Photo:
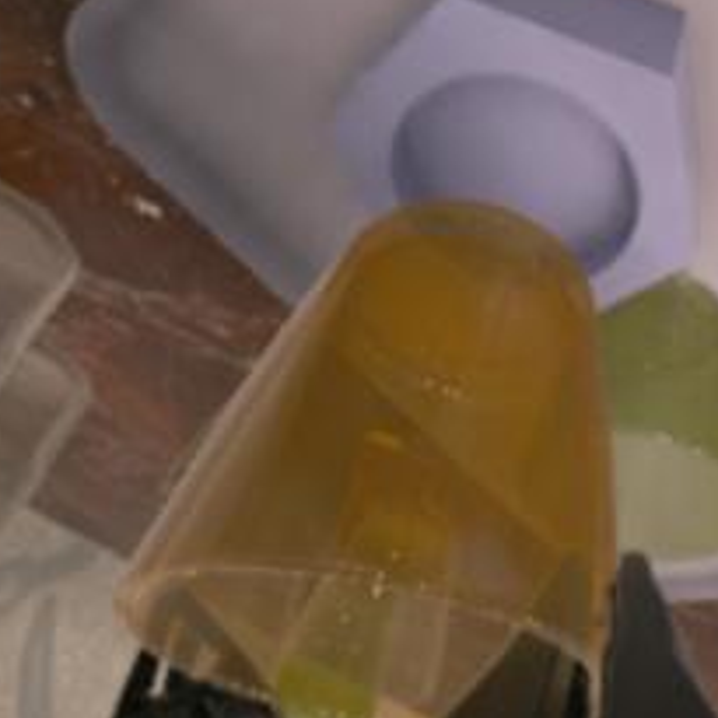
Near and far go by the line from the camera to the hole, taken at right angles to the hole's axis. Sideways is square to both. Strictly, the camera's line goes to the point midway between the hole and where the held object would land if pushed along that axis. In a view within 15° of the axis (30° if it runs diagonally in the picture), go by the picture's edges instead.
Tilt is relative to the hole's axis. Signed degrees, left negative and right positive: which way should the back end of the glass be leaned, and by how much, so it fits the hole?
-6°
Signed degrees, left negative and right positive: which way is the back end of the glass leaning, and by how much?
+6°
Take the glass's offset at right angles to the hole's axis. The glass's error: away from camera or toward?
Away from the camera.
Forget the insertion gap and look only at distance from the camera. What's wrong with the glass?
Too far from the camera.
